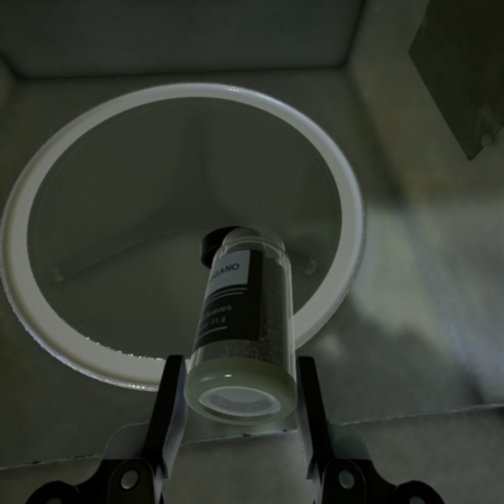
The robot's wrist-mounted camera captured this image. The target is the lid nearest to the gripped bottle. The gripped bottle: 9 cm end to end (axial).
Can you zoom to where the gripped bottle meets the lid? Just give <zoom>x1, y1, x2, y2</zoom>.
<zoom>130, 160, 440, 470</zoom>
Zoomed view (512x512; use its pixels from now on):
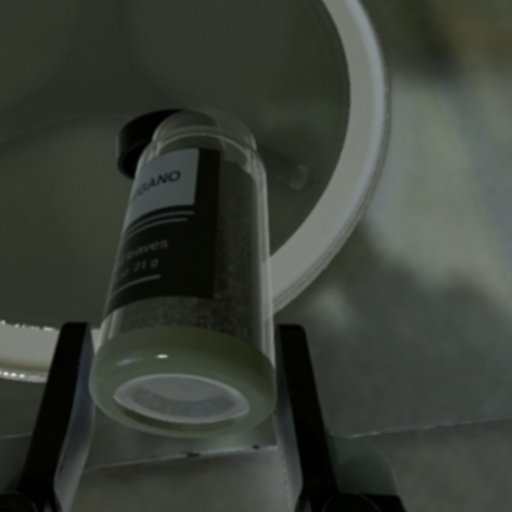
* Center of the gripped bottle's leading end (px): (203, 149)
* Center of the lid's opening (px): (172, 161)
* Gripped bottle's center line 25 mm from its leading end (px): (199, 199)
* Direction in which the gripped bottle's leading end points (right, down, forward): [0.06, -0.66, 0.75]
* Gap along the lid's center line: 9 mm
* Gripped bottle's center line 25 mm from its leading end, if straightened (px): (213, 213)
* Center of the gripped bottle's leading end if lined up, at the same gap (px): (174, 182)
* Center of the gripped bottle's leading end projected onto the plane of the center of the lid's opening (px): (200, 127)
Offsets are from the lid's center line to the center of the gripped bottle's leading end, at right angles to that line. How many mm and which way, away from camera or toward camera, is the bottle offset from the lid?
24 mm toward the camera.
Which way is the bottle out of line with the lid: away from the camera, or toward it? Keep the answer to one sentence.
It is out of line toward the camera.
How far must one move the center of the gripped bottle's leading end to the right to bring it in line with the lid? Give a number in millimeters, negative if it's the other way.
-13
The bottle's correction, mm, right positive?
-13 mm
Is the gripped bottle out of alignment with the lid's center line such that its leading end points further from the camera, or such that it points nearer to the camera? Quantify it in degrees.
21 degrees further
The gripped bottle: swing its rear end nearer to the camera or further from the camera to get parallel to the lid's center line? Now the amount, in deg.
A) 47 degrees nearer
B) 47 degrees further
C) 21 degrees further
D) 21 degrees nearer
C
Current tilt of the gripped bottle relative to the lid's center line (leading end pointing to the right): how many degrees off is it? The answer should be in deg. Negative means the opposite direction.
10
